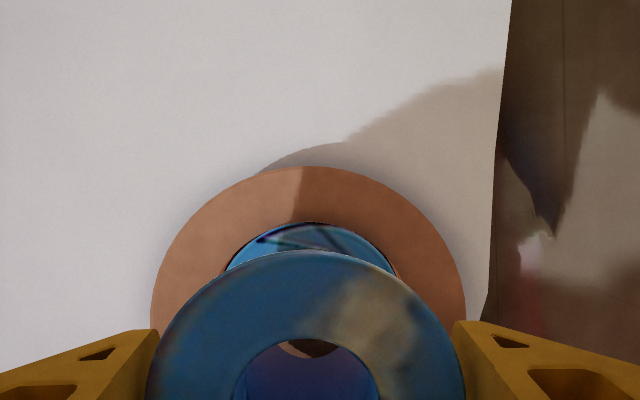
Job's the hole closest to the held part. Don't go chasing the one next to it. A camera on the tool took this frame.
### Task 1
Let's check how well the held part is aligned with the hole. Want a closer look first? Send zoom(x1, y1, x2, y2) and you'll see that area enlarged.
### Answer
zoom(120, 40, 470, 390)
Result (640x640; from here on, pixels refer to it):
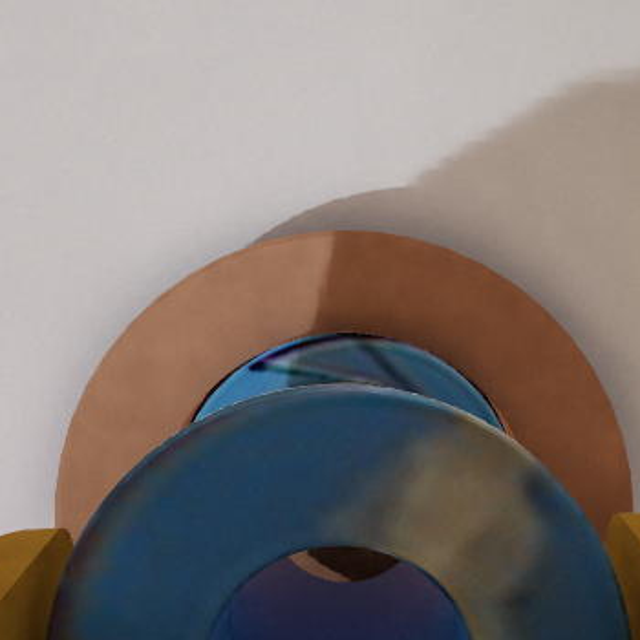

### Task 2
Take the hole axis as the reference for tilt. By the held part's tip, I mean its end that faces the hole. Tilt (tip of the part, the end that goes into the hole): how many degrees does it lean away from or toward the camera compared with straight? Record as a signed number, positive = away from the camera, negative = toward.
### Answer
2°

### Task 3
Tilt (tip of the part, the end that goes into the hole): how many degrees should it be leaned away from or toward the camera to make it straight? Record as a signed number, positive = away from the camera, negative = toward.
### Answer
-2°

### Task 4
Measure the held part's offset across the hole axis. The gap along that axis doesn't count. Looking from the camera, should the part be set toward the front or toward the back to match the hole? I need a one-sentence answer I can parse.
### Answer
It should be set toward the back.

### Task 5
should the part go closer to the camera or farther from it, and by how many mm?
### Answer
farther from the camera, 3.3 mm

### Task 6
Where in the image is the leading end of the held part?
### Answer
(346, 505)

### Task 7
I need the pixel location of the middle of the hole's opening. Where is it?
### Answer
(345, 521)

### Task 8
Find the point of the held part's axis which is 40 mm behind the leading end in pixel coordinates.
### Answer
(342, 605)

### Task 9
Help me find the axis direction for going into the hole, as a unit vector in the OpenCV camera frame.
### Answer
[-0.02, -0.06, 1.00]

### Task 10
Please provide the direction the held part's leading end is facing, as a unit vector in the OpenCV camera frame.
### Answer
[-0.01, -0.03, 1.00]

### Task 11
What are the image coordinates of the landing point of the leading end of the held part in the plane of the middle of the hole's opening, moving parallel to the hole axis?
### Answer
(346, 501)
